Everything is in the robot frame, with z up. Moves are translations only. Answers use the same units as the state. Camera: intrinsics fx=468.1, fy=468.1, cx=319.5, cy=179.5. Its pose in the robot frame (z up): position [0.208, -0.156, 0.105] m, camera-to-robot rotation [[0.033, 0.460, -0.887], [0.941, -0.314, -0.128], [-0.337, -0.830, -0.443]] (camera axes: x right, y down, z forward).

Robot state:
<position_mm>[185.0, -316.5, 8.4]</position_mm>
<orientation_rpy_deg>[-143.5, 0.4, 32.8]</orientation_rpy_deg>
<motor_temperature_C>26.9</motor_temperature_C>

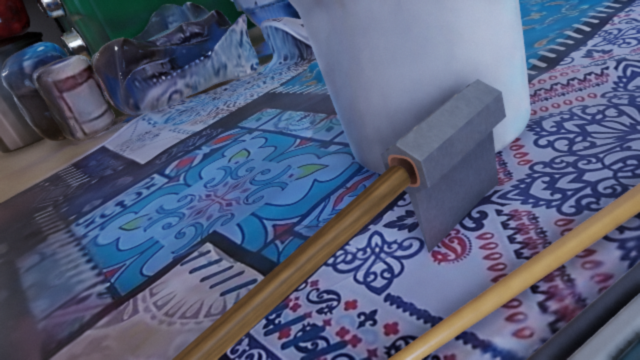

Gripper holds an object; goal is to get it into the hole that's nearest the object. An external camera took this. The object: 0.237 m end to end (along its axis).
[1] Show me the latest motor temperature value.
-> 26.9 C

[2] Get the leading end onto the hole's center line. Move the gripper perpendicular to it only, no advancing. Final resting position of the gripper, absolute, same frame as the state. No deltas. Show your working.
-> Now at [185.0, -316.5, 8.4]
Move by [0.2, 0.1, 0.5]
x: 185.0 + 0.2 = 185.2
y: -316.5 + 0.1 = -316.4
z: 8.4 + 0.5 = 8.9
Final answer: [185.2, -316.4, 8.9]
